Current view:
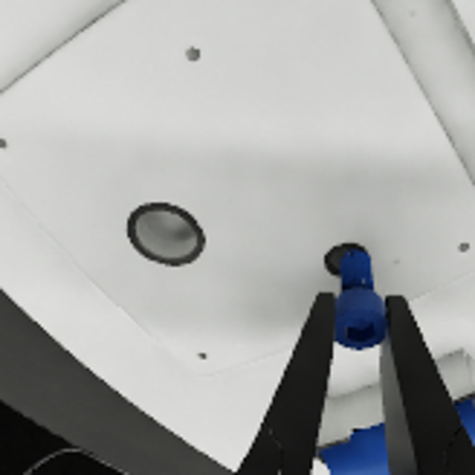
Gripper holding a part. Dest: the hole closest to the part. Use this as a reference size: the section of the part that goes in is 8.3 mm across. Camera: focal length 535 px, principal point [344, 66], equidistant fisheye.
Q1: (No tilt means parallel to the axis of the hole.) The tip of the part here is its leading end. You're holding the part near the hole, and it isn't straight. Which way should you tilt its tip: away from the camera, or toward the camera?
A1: toward
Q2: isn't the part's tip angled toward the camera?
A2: no
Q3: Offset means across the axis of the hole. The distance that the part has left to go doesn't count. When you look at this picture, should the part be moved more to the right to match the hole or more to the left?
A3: left
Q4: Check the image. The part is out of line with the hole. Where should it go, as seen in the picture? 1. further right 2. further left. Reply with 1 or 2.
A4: 2
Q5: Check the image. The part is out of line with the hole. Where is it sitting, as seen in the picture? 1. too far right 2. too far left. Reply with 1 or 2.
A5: 1
